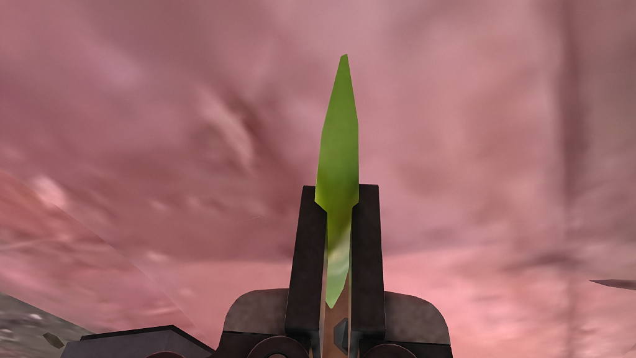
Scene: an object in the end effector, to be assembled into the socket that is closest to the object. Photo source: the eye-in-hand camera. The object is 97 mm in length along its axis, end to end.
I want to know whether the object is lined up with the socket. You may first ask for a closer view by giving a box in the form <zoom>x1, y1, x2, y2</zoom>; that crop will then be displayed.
<zoom>250, 228, 380, 358</zoom>
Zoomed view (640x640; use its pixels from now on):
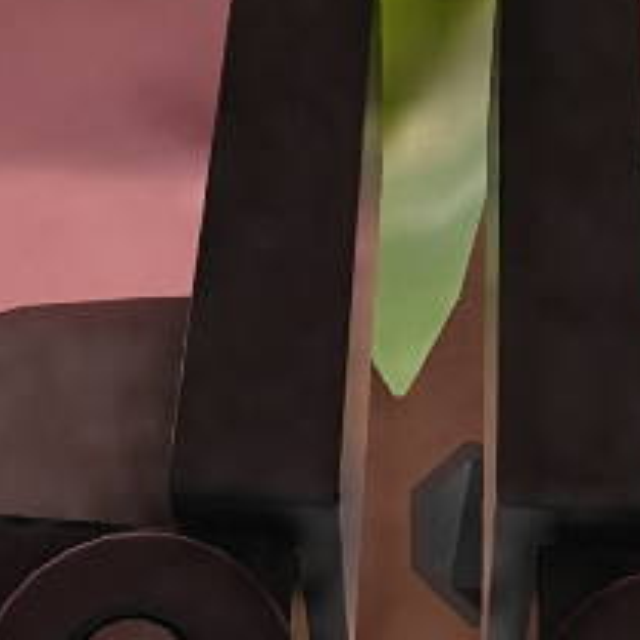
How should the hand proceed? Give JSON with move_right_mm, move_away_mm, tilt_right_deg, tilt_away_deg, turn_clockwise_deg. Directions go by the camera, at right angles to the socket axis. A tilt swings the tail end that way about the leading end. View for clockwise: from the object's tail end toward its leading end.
{"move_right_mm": 9.1, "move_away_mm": -2.0, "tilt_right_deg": 1, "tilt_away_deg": -2, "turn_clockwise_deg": 0}
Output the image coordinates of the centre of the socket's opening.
x=501, y=532
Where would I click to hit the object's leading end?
x=398, y=391
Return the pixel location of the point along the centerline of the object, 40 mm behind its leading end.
x=413, y=69
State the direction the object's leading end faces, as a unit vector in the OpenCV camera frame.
[0.00, 0.69, 0.72]
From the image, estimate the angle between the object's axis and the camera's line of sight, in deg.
26°
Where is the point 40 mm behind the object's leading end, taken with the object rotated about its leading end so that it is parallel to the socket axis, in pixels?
x=428, y=87
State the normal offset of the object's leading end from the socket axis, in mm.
9.3 mm
